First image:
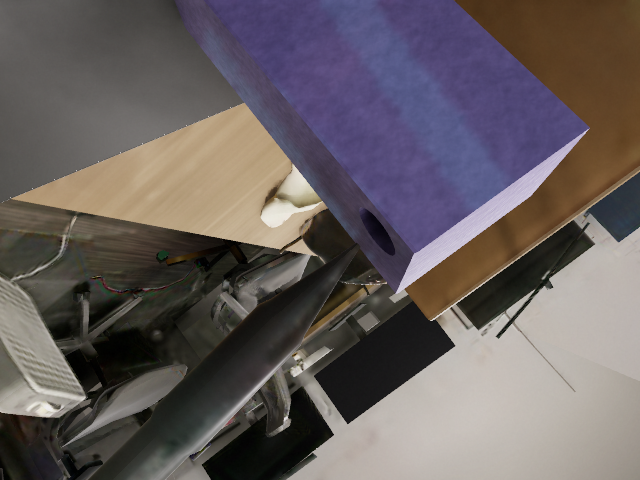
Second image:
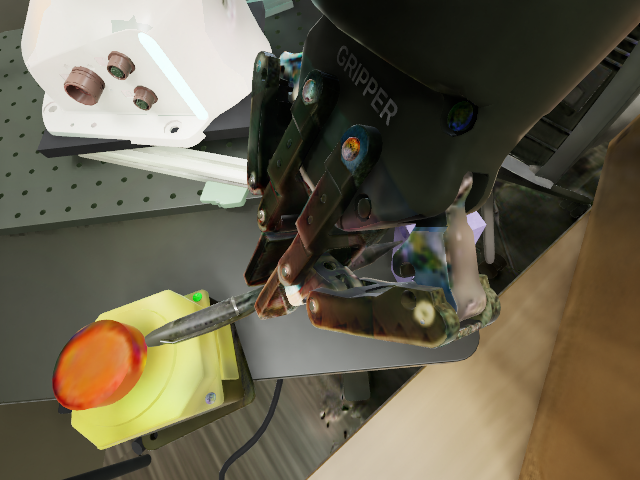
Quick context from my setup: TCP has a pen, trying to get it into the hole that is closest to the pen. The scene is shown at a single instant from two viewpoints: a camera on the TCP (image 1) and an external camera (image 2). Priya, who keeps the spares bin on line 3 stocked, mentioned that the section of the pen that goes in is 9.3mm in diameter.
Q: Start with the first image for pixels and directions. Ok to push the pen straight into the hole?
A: Not yet. Swing the pen's tail end 10° toward the top of the picture, pivoting on its leading end. Shift the pen 6 mm toward the viewer. Then guide it straight in.
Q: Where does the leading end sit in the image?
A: (358, 244)
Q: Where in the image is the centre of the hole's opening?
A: (376, 231)
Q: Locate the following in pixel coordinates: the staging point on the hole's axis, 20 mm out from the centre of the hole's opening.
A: (284, 296)
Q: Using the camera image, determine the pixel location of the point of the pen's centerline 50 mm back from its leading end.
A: (161, 445)
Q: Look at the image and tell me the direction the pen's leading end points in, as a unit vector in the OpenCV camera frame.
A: [0.70, -0.70, 0.15]
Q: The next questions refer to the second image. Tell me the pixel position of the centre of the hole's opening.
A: (402, 230)
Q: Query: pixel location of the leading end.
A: (402, 241)
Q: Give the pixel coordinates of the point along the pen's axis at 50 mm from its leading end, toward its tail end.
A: (321, 272)
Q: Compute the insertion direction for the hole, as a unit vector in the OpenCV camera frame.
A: [0.93, -0.36, 0.03]
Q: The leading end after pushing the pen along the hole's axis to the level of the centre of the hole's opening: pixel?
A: (406, 239)
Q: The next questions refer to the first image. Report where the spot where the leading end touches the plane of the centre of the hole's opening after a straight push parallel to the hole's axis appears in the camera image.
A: (370, 236)
